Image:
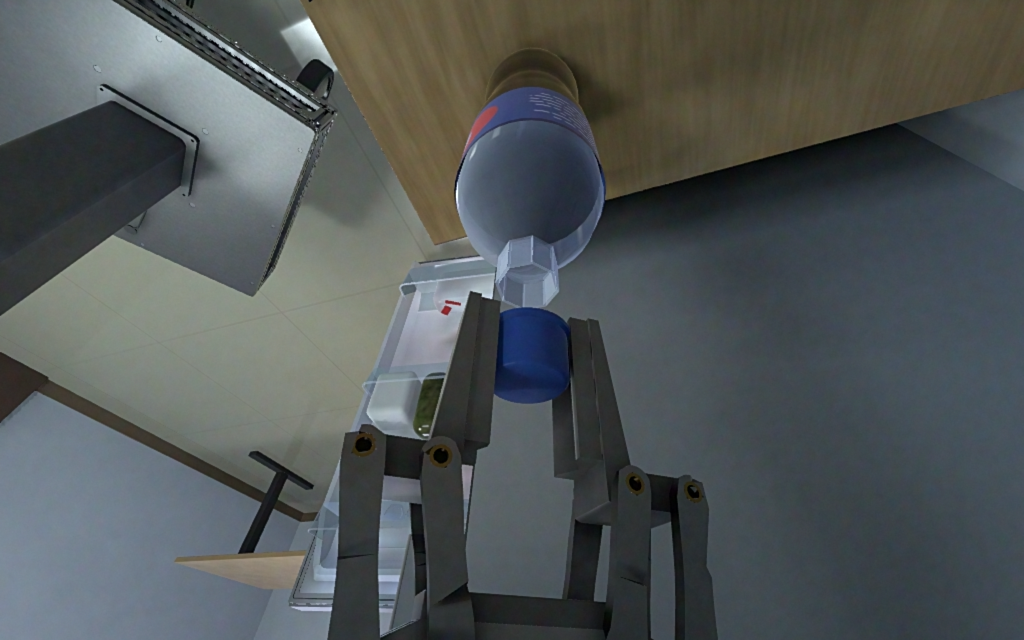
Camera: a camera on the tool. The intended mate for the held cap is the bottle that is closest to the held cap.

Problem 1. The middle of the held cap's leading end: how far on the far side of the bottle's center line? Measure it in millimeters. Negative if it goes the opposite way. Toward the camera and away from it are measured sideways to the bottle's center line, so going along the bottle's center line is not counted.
+4

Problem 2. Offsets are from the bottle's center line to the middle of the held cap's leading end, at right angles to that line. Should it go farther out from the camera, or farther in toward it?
Farther in toward the camera, 4 mm.

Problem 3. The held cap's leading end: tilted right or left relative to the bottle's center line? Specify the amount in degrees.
0°

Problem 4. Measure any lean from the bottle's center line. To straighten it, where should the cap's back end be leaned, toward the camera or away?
It should be leaned toward the camera.

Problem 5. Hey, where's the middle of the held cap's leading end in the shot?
x=527, y=335

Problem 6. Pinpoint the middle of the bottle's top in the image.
x=527, y=287

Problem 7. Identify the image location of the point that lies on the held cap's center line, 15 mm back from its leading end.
x=526, y=367

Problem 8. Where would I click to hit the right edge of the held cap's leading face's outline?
x=570, y=336

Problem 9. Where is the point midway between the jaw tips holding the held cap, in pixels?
x=527, y=327

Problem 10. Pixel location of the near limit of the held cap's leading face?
x=527, y=307

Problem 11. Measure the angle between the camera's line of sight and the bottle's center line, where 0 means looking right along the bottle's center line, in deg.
40

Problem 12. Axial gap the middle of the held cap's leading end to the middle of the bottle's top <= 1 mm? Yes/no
No

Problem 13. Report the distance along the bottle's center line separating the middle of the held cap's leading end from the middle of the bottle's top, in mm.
25

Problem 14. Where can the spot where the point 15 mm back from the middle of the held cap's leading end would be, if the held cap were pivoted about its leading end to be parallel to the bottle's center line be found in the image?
x=526, y=365

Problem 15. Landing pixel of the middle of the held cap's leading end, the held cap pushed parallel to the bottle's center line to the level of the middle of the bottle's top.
x=528, y=294
